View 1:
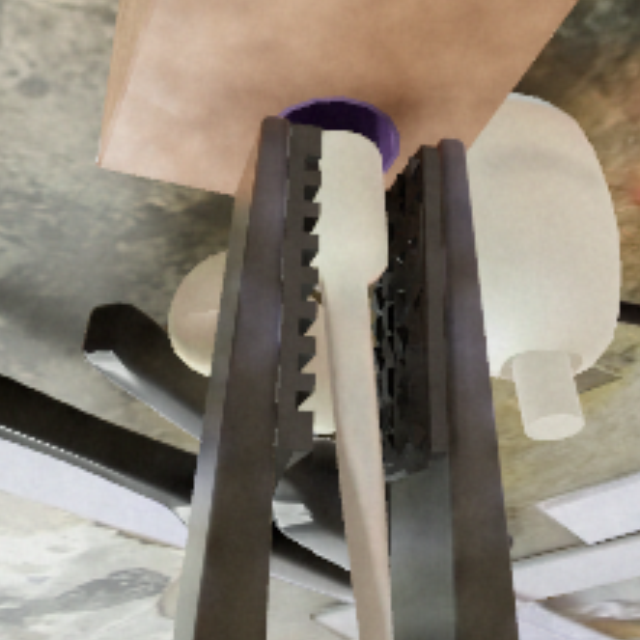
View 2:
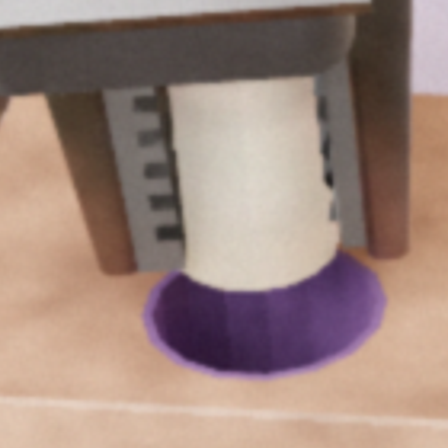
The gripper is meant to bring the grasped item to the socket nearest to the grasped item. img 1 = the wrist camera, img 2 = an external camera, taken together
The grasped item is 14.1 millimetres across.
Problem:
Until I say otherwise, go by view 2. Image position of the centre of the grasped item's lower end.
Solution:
(255, 245)
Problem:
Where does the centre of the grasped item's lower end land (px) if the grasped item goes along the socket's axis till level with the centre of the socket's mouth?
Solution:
(259, 295)
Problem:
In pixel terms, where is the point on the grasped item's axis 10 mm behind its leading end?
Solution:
(246, 145)
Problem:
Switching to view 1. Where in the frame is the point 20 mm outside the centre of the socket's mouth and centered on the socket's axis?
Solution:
(339, 257)
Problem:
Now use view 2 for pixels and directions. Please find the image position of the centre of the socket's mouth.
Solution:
(264, 307)
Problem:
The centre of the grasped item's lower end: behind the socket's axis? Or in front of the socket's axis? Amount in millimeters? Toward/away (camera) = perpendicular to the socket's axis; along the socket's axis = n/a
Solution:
2 mm behind
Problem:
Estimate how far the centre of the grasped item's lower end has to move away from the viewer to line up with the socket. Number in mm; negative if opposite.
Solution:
-2
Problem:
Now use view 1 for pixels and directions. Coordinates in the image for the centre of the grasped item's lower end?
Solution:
(331, 165)
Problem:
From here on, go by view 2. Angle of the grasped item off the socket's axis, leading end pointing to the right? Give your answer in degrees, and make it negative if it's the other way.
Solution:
+0.1
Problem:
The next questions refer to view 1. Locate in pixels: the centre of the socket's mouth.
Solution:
(329, 148)
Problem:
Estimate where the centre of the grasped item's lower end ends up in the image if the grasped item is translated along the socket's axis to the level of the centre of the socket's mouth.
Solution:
(329, 139)
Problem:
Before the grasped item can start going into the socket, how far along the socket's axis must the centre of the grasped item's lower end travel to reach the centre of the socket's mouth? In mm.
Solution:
5 mm
